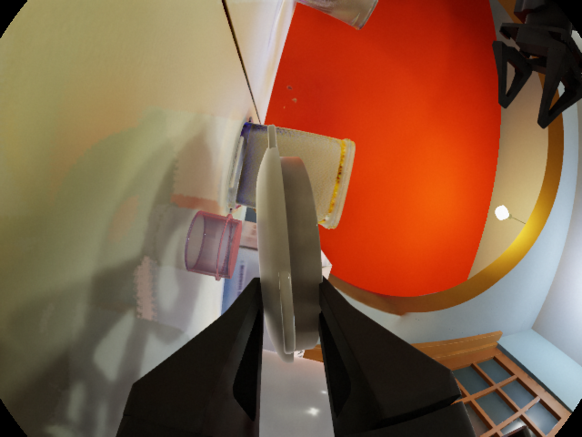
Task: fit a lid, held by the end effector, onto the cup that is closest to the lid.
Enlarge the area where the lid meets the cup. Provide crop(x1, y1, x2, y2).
crop(100, 90, 390, 380)
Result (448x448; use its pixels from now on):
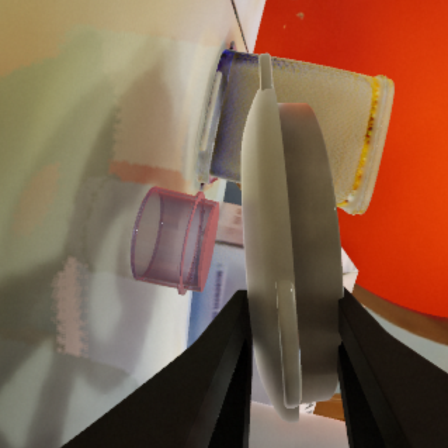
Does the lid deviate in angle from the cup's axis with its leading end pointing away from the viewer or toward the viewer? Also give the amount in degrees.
Away, 3 degrees
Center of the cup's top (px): (210, 247)
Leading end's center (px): (250, 256)
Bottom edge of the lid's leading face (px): (261, 379)
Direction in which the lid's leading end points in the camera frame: [-0.99, 0.06, -0.09]
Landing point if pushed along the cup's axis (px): (209, 248)
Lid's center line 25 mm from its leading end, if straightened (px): (307, 266)
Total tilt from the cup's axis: 15 degrees
